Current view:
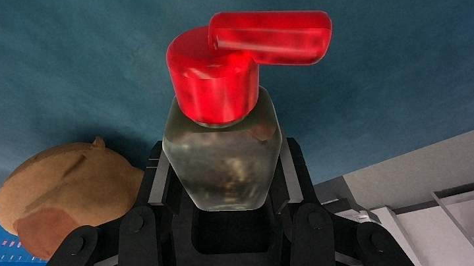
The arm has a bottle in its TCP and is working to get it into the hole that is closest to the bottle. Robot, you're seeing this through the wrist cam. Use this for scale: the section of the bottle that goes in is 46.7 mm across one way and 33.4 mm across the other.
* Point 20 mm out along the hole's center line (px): (234, 205)
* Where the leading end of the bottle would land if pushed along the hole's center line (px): (229, 189)
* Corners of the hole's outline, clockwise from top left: (194, 188), (267, 185), (280, 251), (189, 255)
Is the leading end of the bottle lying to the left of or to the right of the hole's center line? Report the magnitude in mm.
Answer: Left, 3.4 mm
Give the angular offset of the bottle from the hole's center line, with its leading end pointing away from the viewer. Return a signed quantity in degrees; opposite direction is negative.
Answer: 1
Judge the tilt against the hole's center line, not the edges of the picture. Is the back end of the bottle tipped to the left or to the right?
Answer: left
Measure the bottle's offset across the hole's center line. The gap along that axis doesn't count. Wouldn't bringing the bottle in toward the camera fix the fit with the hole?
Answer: Yes
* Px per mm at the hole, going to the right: 1.6
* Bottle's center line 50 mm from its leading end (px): (224, 143)
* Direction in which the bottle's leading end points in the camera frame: [0.07, 0.66, 0.75]
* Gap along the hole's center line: 5.2 mm
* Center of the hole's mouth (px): (233, 216)
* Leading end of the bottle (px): (229, 186)
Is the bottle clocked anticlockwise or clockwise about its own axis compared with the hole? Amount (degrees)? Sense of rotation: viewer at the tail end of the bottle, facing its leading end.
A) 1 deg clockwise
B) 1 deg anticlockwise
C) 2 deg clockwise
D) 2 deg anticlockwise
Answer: C
